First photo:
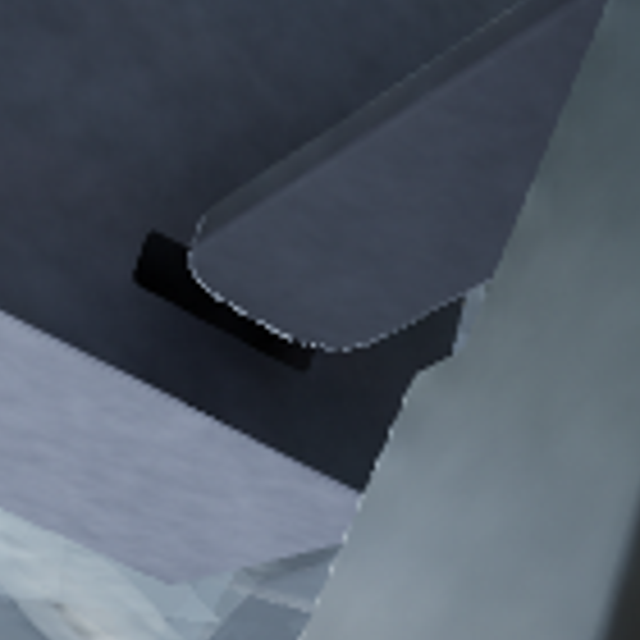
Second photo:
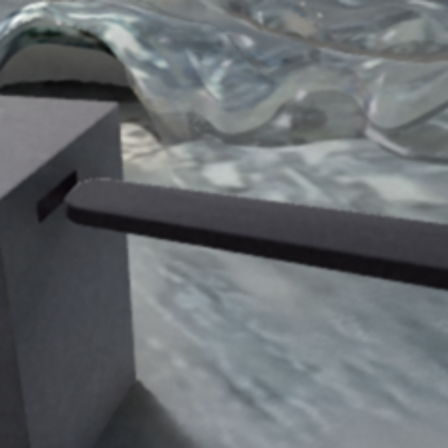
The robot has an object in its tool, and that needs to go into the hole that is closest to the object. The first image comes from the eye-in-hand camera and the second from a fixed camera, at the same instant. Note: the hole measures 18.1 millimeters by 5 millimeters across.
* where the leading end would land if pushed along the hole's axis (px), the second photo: [57, 194]
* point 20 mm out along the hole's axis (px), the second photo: [148, 211]
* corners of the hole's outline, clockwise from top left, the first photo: [150, 226], [322, 322], [307, 376], [130, 281]
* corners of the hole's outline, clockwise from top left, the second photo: [36, 203], [76, 168], [78, 188], [38, 224]
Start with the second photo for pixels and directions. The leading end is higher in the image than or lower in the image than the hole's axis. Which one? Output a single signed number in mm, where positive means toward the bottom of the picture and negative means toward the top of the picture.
0
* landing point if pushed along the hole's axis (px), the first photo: [230, 306]
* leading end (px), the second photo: [71, 197]
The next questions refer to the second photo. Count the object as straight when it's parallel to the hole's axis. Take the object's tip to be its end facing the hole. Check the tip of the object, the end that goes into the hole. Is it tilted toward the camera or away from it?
Toward the camera
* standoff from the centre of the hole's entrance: 3 mm
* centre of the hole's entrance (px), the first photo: [229, 302]
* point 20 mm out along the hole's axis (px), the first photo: [381, 242]
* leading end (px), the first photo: [253, 297]
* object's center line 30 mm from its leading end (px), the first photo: [472, 171]
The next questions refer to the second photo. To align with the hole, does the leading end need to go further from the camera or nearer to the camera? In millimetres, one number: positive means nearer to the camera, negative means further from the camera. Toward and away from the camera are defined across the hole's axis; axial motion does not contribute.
0
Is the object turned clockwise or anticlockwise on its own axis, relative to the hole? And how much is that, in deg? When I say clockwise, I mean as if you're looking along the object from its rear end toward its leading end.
clockwise, 4°
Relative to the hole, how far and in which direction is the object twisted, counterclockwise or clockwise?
It's twisted 4° clockwise.
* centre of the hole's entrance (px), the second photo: [58, 195]
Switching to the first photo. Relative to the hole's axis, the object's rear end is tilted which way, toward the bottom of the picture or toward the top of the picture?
up
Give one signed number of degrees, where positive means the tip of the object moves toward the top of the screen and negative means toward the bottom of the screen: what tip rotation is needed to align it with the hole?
5
